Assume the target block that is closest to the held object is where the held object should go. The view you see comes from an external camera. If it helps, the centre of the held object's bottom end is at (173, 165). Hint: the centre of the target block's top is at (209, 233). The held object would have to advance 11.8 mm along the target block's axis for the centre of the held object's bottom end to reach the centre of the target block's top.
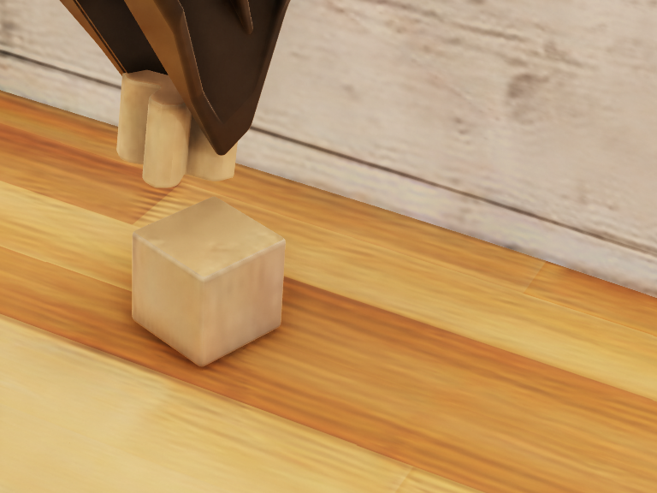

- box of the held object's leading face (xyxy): [111, 140, 237, 192]
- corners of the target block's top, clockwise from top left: (129, 229), (214, 192), (288, 237), (203, 278)
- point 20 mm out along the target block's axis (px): (211, 170)
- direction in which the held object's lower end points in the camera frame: [-0.13, 0.88, 0.46]
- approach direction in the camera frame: [-0.07, 0.84, 0.54]
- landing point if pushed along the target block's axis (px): (173, 202)

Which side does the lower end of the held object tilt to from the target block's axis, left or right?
left

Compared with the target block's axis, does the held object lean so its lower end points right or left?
left

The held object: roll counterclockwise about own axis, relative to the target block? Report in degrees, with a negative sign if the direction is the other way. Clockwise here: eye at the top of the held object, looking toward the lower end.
-14

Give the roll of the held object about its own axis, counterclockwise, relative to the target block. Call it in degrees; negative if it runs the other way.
-14

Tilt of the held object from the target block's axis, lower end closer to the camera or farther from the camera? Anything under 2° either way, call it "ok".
closer

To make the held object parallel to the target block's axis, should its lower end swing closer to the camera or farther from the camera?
farther

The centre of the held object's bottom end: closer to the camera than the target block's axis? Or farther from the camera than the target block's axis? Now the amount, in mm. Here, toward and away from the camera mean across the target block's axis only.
farther, 15.7 mm

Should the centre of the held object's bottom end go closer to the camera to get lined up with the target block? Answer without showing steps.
yes

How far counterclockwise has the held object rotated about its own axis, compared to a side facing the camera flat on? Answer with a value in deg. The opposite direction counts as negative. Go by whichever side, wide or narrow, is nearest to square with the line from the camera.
+29
